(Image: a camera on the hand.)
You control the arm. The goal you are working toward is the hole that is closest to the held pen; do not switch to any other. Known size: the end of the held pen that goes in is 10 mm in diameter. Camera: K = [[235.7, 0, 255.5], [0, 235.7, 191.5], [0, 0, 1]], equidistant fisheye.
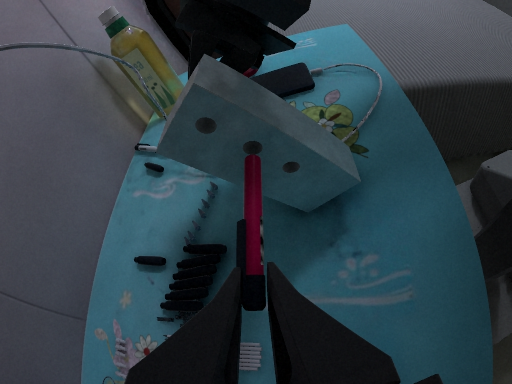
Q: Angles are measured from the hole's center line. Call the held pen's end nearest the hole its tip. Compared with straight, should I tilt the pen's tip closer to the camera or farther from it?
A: Farther from the camera.

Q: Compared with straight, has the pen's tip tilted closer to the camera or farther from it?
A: Closer to the camera.

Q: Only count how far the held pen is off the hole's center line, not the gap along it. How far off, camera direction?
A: 3.9 mm too close to the camera.

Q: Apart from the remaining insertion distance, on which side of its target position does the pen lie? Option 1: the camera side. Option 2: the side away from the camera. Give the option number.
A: 1

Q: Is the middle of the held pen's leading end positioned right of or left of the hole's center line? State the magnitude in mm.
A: left, 0.1 mm
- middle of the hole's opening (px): [252, 148]
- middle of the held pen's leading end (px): [252, 159]
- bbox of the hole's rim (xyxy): [242, 140, 262, 154]
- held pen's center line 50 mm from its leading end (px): [253, 242]
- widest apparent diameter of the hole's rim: 20 px
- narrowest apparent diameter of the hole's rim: 14 px
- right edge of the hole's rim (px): [262, 147]
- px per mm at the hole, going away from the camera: 1.1
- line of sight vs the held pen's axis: 55 degrees
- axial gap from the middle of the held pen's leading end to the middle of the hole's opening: 13.0 mm
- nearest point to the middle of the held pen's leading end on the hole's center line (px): [252, 163]
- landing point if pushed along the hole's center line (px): [252, 143]
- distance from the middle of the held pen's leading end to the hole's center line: 3.9 mm
